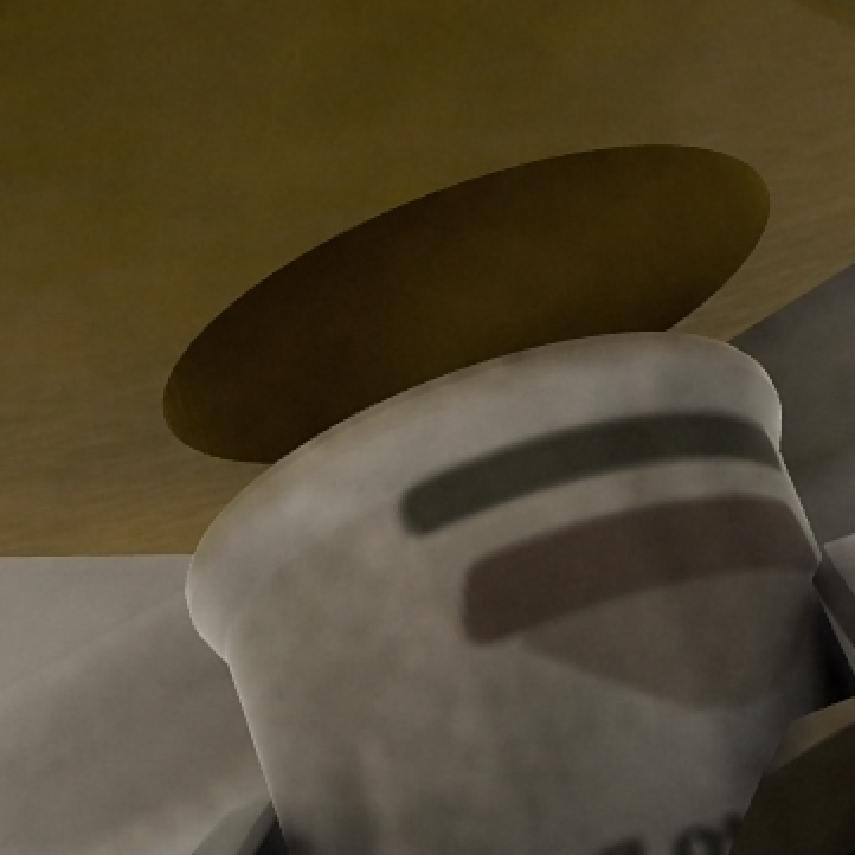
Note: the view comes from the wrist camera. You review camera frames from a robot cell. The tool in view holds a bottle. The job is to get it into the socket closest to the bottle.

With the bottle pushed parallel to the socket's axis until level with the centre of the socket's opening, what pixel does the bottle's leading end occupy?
(436, 357)
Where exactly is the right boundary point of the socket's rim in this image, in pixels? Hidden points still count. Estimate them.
(770, 206)
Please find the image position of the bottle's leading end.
(486, 492)
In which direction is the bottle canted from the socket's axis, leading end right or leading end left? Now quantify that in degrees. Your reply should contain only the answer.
0°
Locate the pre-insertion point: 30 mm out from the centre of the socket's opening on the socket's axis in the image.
(631, 720)
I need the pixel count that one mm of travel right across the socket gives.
14.1
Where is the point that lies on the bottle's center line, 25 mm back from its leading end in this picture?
(610, 833)
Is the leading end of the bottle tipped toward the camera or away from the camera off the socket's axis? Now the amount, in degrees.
away, 5°
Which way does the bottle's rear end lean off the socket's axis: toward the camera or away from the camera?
toward
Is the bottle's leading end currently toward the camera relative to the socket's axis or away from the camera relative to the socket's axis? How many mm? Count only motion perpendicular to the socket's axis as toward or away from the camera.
away, 4.3 mm
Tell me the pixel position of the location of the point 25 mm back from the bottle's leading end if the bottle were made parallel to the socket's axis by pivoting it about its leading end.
(614, 837)
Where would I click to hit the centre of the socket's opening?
(477, 318)
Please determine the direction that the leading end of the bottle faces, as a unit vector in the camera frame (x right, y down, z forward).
[-0.36, -0.81, 0.47]
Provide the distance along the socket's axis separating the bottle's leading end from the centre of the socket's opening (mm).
10.9 mm
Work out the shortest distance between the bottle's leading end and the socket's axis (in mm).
5.7 mm
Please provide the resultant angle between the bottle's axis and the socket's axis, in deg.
5°
